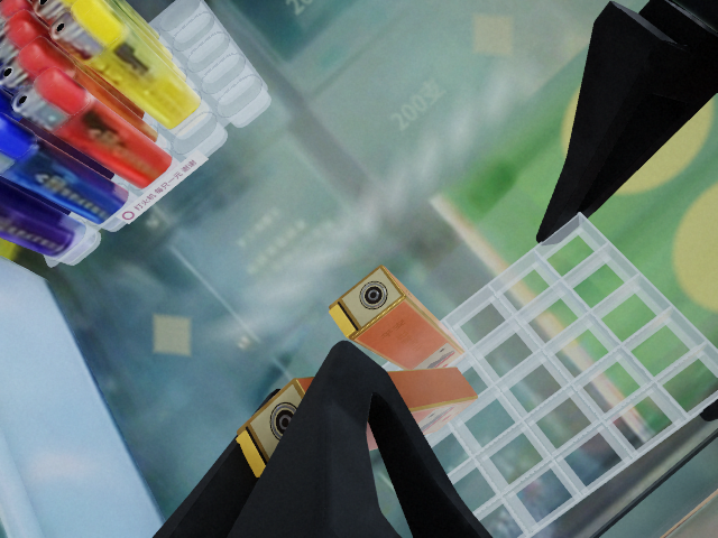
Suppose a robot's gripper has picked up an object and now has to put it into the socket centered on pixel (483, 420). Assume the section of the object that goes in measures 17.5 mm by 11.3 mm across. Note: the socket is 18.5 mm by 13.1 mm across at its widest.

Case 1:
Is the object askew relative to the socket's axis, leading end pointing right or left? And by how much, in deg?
right, 10°

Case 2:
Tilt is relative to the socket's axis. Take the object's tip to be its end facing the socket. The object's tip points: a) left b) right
b

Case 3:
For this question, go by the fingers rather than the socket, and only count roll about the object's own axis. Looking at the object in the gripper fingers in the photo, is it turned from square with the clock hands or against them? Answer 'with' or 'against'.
against

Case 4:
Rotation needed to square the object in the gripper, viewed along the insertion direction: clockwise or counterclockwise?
Clockwise

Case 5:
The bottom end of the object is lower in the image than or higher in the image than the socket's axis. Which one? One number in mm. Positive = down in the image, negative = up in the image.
-4.1

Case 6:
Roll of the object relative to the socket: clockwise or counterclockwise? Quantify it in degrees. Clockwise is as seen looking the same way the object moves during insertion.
clockwise, 1°

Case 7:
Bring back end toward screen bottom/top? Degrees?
Toward screen top, 10°

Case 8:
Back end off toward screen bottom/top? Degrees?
Toward screen bottom, 10°
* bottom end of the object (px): (446, 399)
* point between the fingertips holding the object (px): (327, 381)
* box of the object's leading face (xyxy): [413, 365, 480, 432]
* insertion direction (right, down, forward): [0.34, 0.30, 0.89]
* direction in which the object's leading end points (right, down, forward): [0.50, 0.11, 0.86]

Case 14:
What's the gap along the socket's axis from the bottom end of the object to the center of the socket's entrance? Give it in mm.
Can't tell exactly when looking along the axis: probably 19 to 42 mm. A side view would help.
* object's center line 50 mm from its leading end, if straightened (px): (397, 372)
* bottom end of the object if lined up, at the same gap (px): (469, 412)
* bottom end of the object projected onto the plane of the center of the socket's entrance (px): (462, 408)
